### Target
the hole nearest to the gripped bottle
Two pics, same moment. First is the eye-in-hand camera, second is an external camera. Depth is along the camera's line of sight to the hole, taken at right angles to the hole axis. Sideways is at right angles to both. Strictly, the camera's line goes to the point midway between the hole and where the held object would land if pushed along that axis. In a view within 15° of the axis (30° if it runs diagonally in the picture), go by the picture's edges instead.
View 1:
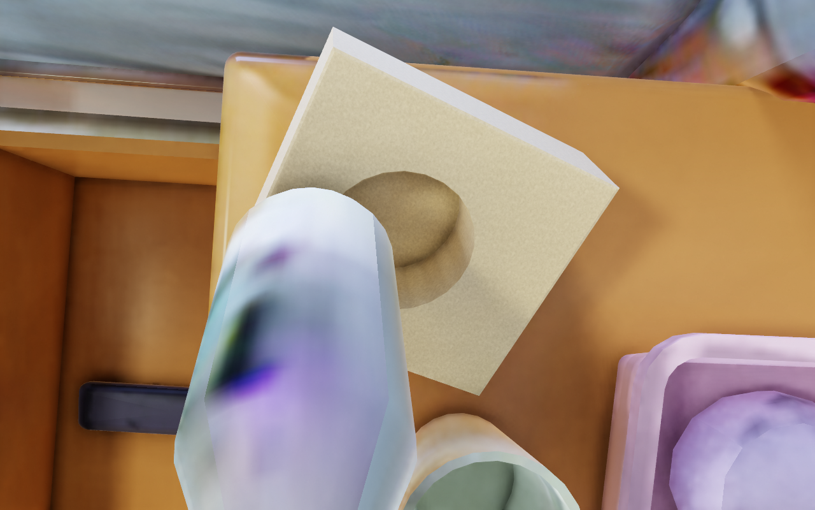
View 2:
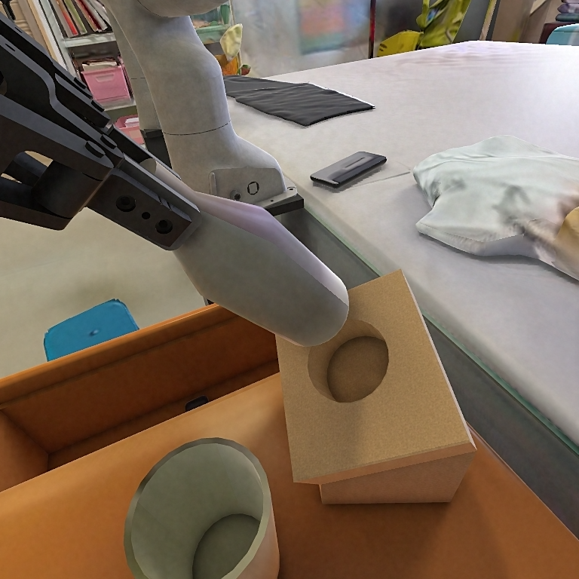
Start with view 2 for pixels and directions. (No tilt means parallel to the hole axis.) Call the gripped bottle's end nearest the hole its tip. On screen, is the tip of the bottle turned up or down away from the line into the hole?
up
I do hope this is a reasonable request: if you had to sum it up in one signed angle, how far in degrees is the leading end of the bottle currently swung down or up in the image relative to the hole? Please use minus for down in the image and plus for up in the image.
+5°
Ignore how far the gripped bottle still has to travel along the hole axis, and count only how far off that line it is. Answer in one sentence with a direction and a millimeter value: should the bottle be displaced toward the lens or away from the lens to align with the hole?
It should be displaced 31.8 mm toward the lens.
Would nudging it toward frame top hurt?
Yes
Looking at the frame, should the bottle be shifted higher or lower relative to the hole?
Lower
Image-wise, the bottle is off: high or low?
High
